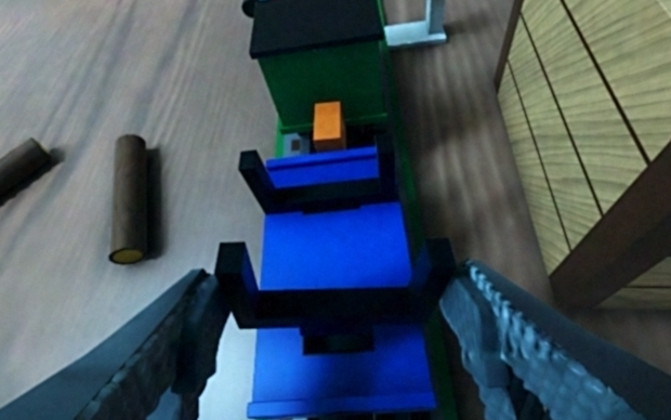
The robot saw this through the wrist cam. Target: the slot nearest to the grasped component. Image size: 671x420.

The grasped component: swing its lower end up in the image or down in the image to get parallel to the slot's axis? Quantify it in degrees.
7° up

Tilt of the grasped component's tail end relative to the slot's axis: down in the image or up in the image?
up

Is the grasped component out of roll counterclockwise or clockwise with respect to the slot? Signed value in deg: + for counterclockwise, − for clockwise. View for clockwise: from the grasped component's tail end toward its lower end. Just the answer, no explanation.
0

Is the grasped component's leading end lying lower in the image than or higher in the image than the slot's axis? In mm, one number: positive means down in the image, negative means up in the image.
-0.4

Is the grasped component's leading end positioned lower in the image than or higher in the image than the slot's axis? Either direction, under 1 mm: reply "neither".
neither

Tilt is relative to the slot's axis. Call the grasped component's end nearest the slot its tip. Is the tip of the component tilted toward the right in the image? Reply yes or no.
no

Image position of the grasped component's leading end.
(333, 324)

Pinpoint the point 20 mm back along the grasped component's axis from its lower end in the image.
(334, 297)

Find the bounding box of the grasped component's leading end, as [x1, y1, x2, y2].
[301, 311, 365, 337]

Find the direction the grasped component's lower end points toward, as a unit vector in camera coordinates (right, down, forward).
[-0.01, 0.69, 0.73]

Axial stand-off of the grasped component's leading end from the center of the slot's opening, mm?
Hard to tell when looking along the axis: probably 5 to 20 mm. A look from the side would help.

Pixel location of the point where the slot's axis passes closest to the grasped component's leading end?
(332, 325)

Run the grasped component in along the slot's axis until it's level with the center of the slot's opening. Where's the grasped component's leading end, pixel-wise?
(338, 332)
